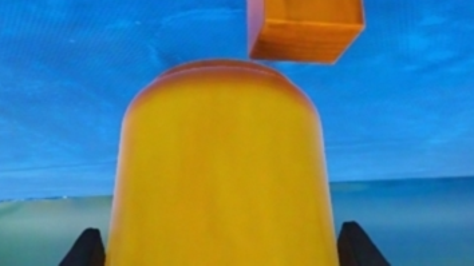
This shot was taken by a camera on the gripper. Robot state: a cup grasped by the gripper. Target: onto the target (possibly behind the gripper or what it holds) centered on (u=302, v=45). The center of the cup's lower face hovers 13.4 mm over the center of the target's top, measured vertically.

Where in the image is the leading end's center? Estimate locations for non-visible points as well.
(221, 96)

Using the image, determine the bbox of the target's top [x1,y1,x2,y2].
[246, 21, 367, 65]

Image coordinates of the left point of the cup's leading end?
(149, 99)

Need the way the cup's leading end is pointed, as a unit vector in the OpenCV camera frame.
[0.00, -0.86, 0.51]

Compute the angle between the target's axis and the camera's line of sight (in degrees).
66°

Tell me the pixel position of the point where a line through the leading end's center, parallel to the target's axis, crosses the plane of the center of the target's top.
(221, 49)

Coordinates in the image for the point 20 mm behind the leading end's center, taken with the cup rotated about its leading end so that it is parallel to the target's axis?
(221, 173)

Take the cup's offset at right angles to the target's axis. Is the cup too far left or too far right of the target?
left

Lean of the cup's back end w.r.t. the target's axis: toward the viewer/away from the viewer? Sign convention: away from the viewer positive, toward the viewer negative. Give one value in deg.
-9

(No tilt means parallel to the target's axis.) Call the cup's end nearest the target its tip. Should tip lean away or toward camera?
toward
